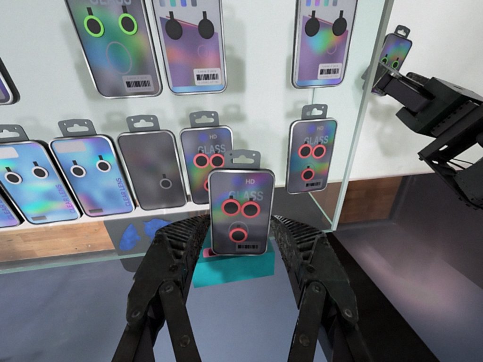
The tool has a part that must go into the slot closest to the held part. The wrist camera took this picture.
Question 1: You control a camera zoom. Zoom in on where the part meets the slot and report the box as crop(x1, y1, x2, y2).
crop(130, 100, 350, 320)
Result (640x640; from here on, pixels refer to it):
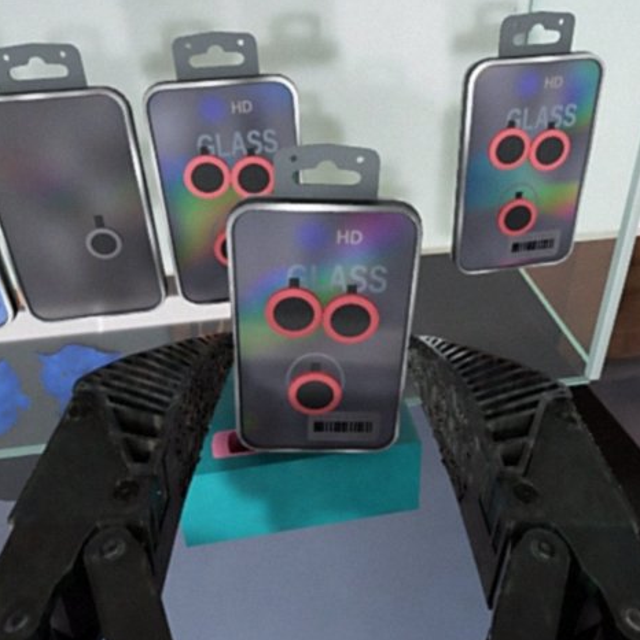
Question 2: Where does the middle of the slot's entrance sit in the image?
(305, 432)
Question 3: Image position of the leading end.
(317, 444)
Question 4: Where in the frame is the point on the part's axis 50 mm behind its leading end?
(321, 326)
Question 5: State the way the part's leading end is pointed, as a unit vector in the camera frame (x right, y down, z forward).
[-0.03, 0.90, 0.43]
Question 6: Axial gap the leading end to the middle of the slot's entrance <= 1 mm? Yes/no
No
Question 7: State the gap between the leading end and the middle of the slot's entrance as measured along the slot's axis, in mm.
5 mm
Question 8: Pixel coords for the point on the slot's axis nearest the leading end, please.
(304, 421)
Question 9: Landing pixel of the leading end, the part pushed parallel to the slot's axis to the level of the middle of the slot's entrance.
(318, 455)
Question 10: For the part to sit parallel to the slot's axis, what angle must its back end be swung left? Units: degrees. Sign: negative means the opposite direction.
5
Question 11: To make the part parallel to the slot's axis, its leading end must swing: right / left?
Right
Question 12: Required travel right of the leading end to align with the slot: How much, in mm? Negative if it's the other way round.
-4
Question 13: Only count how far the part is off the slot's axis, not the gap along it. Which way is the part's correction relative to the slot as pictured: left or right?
Left
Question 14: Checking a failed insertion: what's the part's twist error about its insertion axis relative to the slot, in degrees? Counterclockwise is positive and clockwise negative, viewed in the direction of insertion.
-7°
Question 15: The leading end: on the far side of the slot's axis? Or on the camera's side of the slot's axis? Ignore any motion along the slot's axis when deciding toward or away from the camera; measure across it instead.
Camera's side
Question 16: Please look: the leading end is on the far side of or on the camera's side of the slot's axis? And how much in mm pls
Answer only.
Camera's side, 11 mm
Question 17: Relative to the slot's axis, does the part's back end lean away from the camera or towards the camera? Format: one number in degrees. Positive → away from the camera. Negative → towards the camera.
1
